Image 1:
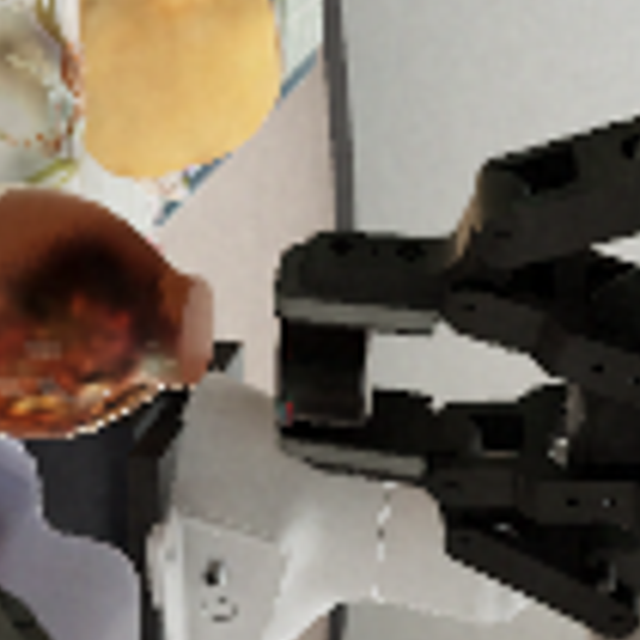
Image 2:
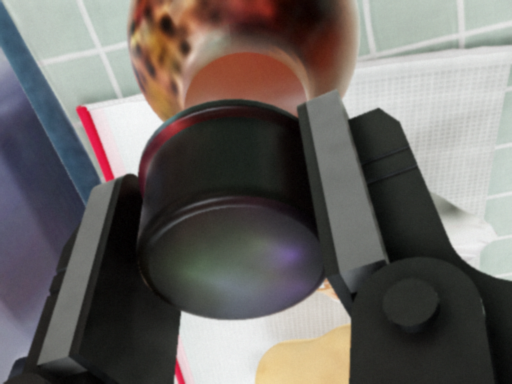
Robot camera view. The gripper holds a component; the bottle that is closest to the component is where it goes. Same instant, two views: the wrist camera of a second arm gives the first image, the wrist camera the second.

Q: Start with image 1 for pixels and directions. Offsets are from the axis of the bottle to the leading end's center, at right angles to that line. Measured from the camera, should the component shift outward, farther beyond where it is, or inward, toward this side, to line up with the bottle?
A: Inward
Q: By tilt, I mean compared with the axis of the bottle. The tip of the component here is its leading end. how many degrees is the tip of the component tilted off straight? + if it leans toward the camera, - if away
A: +7°
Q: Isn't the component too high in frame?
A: No
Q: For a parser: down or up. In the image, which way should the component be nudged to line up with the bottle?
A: up
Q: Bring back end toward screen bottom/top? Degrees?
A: Toward screen bottom, 3°
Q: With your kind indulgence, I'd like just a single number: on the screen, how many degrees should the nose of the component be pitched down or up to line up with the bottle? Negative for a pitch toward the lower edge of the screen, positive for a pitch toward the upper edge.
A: +3°
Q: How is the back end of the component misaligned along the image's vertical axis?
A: Tilted up
